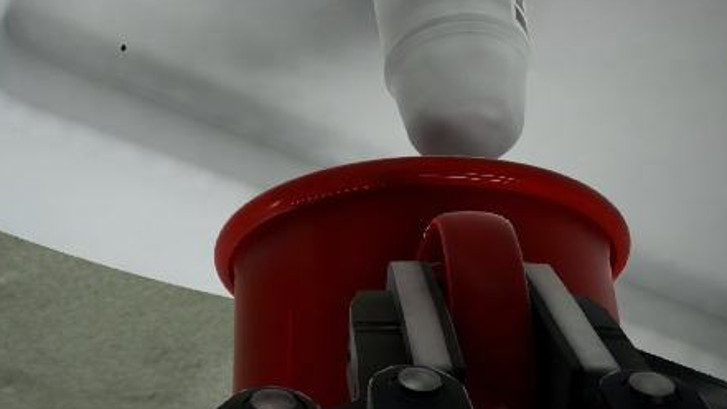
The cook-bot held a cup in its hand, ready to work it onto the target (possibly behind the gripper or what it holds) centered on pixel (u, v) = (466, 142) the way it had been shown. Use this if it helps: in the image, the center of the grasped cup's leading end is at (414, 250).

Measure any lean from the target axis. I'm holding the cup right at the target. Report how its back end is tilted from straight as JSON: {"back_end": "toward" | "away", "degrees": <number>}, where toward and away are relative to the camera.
{"back_end": "away", "degrees": 7}
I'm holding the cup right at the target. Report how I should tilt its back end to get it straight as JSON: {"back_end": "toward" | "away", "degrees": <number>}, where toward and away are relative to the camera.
{"back_end": "toward", "degrees": 7}
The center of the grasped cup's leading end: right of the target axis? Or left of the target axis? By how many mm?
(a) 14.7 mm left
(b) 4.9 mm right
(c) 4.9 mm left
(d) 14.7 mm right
a
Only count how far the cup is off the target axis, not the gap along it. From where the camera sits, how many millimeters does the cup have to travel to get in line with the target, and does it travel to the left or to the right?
14.7 mm, to the right
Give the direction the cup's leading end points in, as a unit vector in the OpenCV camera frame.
[0.04, -0.86, 0.51]
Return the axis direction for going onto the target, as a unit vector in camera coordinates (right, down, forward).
[0.05, -0.79, 0.60]
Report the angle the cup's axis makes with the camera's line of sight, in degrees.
65°
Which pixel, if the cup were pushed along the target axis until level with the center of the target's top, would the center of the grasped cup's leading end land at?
(406, 146)
